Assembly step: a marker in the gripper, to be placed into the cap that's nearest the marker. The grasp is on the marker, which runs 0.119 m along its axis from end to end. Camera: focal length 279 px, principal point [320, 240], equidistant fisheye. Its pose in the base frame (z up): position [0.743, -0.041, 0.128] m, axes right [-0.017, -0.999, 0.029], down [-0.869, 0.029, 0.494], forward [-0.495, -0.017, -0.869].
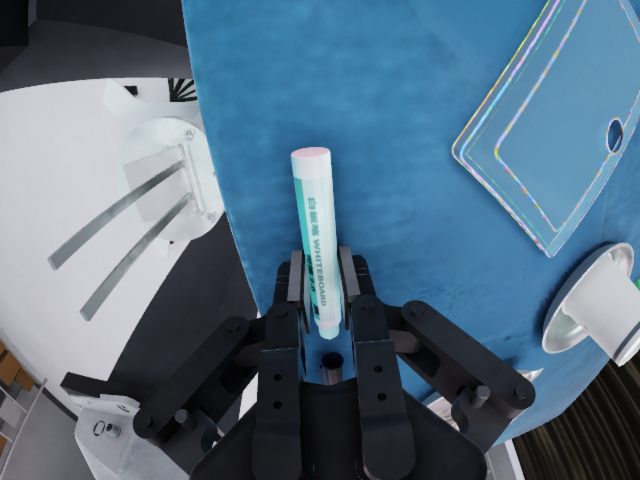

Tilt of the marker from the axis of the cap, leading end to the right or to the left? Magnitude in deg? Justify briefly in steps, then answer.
Leading end at [330, 338]
50 mm back along its center line: [323, 281]
If it were straight, that would be at [323, 278]
The difference has a component of 0.1 px to the right
At about 1.89 px/mm, that's 0.1 / 1.89 = 0.1 mm
Its rear end leans asin(0.1 / 50) = 0° that way
Answer: 0°

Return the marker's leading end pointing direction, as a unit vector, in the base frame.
[-1.00, -0.07, -0.06]

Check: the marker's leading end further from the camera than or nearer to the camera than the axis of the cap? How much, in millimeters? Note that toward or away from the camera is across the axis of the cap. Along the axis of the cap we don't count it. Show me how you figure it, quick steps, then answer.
Leading end at [330, 338], cap at [332, 360]
Gap along the axis ≈ 27.6 mm
Pushed straight in, it lands at [332, 362]
Its miss has a component of 1.8 px nearer to the camera
Scale that way ≈ 1.1 px/mm
Offset = 1.8 / 1.1 = 1.6 mm
Answer: Nearer, 1.6 mm

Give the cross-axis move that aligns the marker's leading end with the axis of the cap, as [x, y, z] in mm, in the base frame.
[0.0, 0.1, -1.6]

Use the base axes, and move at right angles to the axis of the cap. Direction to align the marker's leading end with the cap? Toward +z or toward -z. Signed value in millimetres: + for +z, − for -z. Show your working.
Move to the right ≈ 0.0 mm, along [0.08, -1.00, -0.03]
Move further from the camera ≈ 1.6 mm, along [0.00, 0.03, -1.00]
z: 0.0 × -0.03 + 1.6 × -1.0 = -1.6 mm
Answer: -1.6

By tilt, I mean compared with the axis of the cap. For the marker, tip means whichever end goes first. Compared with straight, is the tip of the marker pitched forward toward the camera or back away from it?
The tip is pitched back away from the camera.

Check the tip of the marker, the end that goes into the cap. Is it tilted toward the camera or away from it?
Away from it

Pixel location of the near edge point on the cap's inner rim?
[333, 368]

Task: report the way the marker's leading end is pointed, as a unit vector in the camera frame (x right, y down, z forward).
[0.09, 0.83, 0.54]
